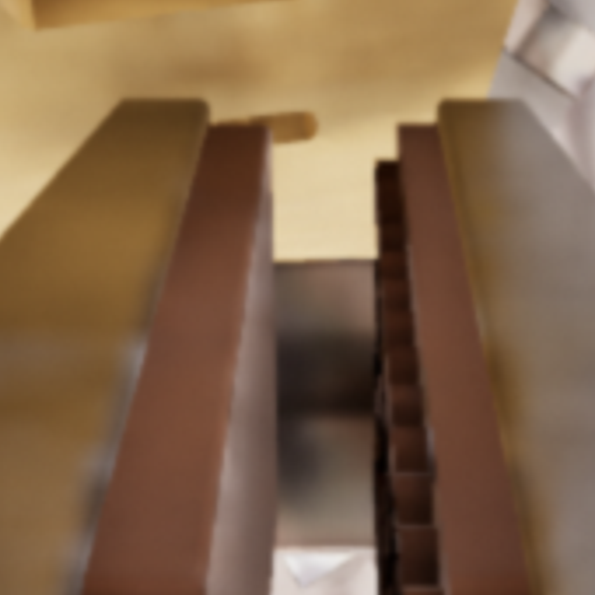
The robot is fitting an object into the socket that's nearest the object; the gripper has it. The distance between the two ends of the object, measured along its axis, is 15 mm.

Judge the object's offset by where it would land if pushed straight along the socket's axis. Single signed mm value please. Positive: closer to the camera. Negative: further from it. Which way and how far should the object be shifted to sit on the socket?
-4

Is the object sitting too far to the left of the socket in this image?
No

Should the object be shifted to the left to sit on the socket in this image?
Yes

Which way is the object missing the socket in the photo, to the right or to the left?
It's missing it to the right.

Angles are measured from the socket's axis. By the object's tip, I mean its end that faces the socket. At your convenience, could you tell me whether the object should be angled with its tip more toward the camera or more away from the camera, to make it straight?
Toward

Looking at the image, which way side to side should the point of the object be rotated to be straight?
Left

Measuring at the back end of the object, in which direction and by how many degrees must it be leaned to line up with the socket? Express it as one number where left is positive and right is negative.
-6°

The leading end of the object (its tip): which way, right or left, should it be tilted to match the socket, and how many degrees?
Left, 6°
